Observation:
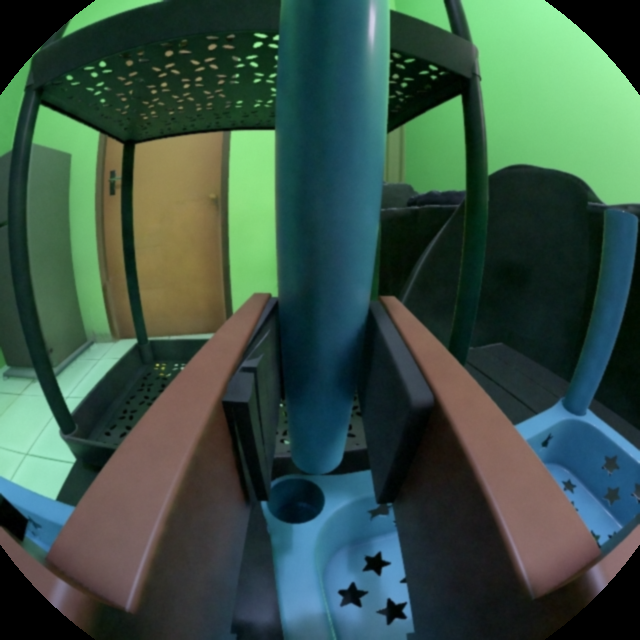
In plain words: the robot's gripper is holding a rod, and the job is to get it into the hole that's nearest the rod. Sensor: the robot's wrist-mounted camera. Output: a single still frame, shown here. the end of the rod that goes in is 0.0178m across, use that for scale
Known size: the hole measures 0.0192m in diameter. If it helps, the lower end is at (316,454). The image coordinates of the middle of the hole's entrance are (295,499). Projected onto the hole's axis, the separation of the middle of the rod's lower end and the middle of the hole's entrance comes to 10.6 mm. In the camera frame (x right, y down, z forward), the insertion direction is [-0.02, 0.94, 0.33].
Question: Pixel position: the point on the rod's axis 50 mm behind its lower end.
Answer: (322,326)
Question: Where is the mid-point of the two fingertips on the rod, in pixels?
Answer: (322,346)
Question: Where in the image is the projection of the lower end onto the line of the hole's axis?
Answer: (294,481)
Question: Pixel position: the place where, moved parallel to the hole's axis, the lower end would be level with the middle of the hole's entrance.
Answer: (316,472)
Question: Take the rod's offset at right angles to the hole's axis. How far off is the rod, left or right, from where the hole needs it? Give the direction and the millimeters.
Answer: 7.5 mm right
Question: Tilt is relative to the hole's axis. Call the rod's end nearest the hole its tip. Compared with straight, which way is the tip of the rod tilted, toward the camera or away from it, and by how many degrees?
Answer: Away from the camera, 8°
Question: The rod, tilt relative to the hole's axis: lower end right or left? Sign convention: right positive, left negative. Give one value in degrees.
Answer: 0
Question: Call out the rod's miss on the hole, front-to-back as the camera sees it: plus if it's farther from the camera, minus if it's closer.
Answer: +11.9 mm
